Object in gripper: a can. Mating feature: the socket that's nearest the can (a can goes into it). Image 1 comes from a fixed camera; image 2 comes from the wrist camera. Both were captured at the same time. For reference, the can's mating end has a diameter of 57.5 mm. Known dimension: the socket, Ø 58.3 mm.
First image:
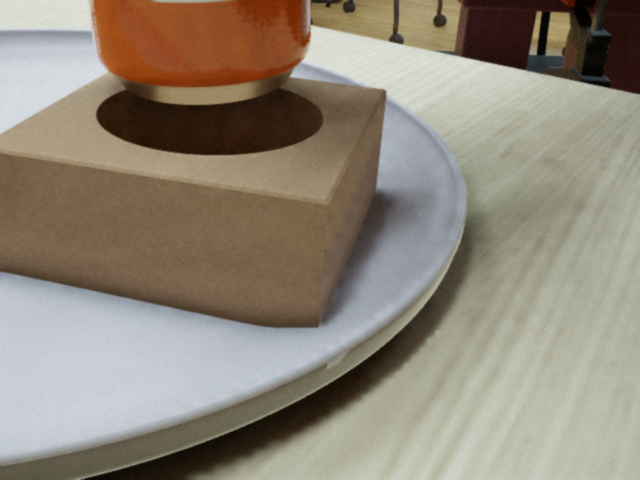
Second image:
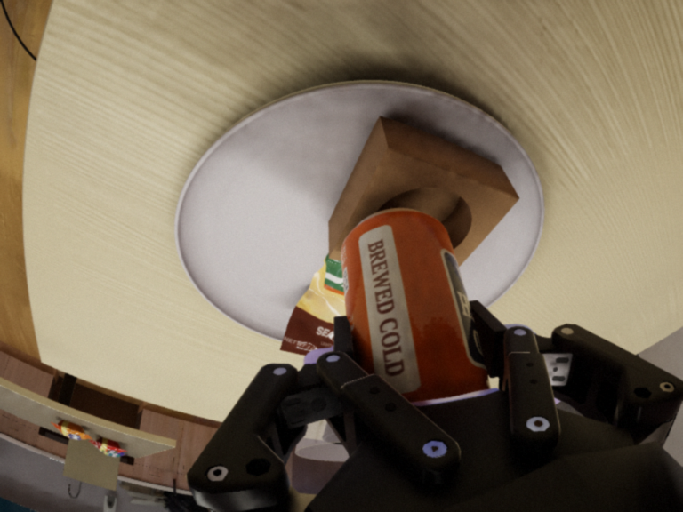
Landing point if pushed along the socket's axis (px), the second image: (391, 230)
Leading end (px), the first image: (206, 75)
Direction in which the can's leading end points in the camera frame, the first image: [-0.01, 0.85, 0.52]
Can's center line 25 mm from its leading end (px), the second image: (400, 275)
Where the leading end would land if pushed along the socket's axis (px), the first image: (206, 92)
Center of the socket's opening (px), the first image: (212, 112)
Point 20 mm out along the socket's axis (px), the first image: (211, 35)
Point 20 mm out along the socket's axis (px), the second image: (428, 256)
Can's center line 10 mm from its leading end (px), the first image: (204, 39)
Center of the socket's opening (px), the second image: (421, 228)
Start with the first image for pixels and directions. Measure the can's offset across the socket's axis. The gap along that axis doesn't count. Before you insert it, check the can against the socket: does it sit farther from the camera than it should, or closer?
Farther
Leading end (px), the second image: (392, 237)
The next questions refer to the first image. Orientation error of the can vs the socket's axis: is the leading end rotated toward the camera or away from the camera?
Away
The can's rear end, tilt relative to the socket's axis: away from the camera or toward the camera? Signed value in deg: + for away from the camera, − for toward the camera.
-2
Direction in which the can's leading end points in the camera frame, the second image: [-0.07, -0.80, 0.60]
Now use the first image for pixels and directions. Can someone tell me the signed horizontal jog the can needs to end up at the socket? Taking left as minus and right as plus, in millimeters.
+1.4 mm
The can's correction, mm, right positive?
1.4 mm
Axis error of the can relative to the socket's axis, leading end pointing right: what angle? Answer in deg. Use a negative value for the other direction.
4
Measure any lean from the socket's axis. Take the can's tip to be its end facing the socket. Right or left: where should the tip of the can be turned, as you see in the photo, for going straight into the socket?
left
